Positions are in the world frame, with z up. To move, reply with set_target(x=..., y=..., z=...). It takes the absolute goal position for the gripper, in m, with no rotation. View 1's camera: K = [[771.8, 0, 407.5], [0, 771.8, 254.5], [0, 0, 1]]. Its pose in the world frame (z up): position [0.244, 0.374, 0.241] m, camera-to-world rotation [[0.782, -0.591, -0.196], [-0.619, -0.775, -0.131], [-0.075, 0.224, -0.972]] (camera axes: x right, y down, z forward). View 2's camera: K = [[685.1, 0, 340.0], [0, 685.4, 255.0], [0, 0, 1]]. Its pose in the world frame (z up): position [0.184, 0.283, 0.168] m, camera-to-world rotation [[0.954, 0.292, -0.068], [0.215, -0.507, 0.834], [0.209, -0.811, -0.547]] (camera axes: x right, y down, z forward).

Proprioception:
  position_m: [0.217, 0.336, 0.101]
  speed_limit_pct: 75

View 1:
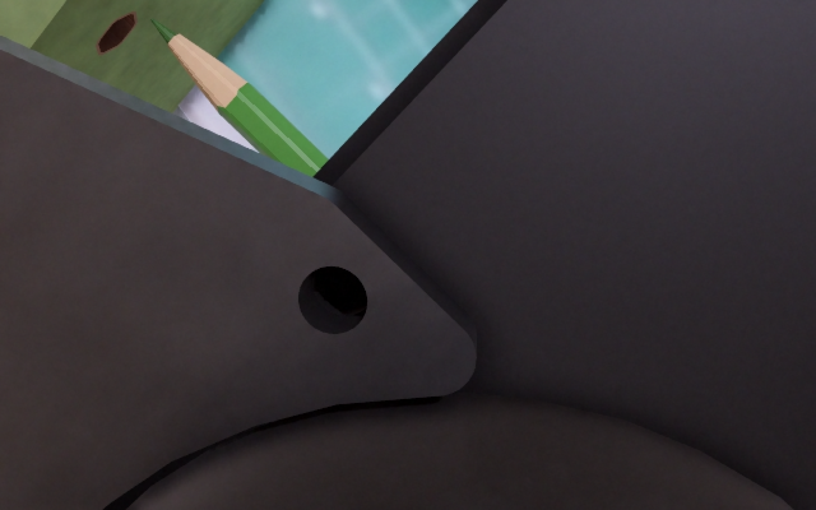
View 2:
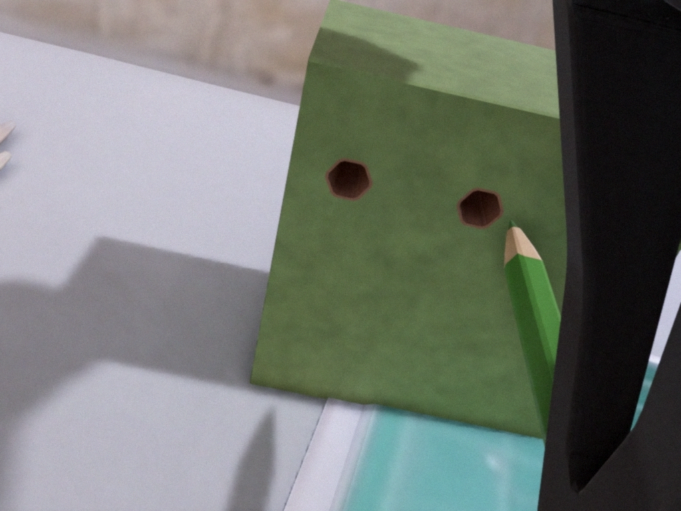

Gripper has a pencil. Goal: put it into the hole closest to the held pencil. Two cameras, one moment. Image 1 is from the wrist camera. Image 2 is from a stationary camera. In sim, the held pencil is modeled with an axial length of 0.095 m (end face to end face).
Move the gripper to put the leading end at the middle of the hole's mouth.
set_target(x=0.210, y=0.338, z=0.101)
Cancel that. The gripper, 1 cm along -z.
set_target(x=0.217, y=0.336, z=0.091)
